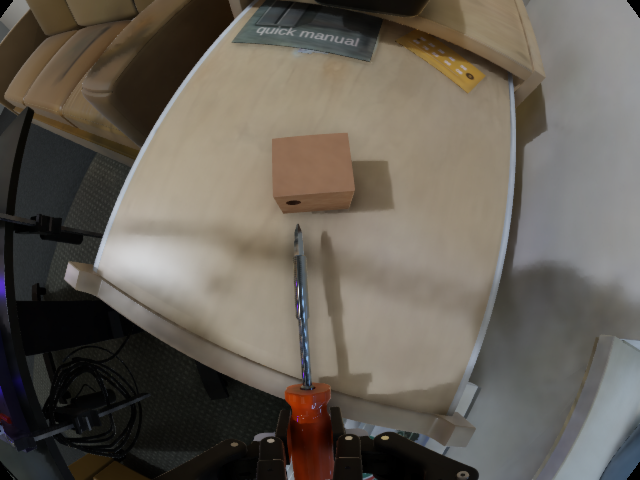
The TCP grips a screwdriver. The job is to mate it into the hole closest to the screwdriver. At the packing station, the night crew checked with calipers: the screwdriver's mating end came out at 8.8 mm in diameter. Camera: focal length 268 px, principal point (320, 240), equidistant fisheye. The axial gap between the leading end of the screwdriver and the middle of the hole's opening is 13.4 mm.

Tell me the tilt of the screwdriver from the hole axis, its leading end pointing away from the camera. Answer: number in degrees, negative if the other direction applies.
+5
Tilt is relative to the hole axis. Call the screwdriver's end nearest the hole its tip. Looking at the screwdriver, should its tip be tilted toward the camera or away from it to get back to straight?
toward
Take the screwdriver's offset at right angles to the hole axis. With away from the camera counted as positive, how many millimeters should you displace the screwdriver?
-4 mm
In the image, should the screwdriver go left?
Yes
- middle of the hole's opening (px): (293, 202)
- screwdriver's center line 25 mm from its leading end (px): (299, 261)
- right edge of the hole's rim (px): (301, 202)
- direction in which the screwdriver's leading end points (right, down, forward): [-0.06, -0.97, 0.25]
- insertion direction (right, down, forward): [-0.07, -0.98, 0.16]
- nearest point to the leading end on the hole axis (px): (294, 222)
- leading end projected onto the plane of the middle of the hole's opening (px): (296, 204)
